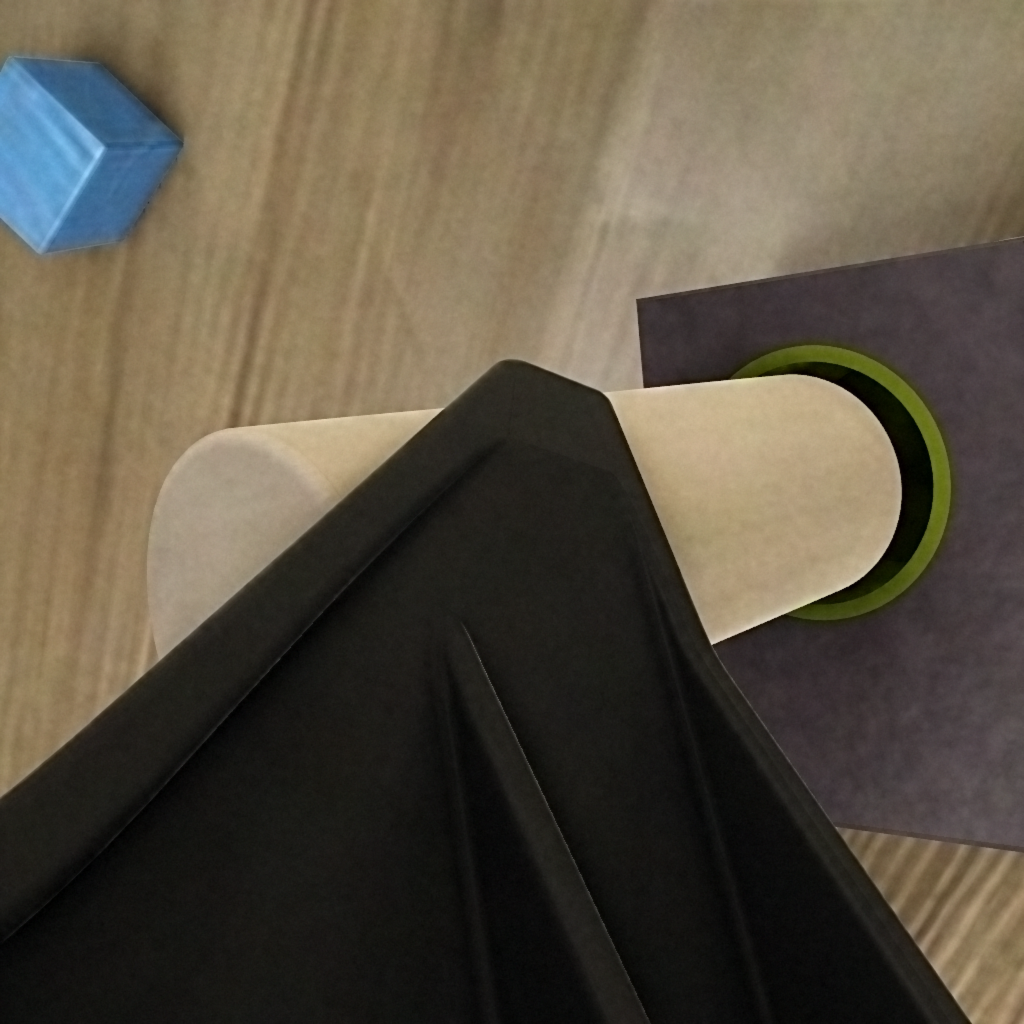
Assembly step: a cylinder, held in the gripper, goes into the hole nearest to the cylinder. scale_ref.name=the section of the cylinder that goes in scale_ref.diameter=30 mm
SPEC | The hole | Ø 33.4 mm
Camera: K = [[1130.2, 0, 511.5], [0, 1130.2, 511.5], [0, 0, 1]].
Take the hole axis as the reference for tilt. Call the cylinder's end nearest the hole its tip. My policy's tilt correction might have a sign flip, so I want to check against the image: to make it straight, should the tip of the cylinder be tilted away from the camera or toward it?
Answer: The tip should be tilted away from the camera.
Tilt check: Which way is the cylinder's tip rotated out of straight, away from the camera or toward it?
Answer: The tip is rotated 6.0° toward the camera.
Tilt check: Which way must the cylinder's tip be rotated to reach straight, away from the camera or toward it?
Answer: The tip must be rotated 6.0° away from the camera.
